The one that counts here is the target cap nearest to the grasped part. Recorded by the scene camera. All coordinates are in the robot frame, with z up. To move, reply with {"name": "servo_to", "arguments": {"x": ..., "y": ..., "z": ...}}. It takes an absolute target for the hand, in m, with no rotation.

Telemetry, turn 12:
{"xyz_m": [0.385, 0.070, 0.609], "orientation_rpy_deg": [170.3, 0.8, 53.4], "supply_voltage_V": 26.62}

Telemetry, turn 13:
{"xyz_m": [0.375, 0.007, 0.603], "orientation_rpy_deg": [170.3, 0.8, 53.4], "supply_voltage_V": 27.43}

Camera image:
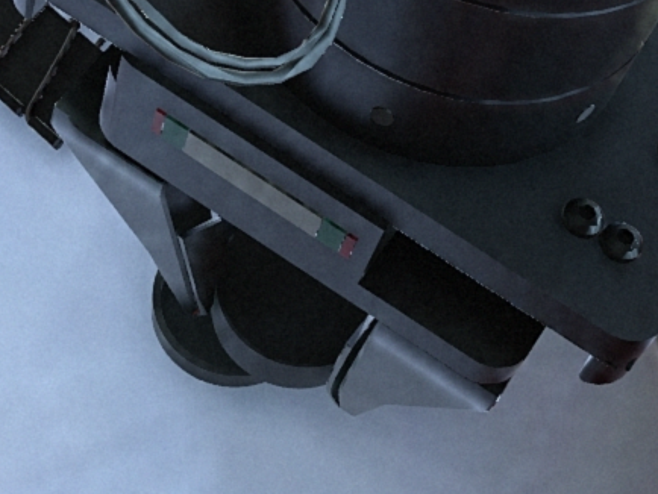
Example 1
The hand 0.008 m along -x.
{"name": "servo_to", "arguments": {"x": 0.367, "y": 0.007, "z": 0.603}}
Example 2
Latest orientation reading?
[170.3, 0.8, 53.4]
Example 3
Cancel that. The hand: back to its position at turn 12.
{"name": "servo_to", "arguments": {"x": 0.385, "y": 0.070, "z": 0.609}}
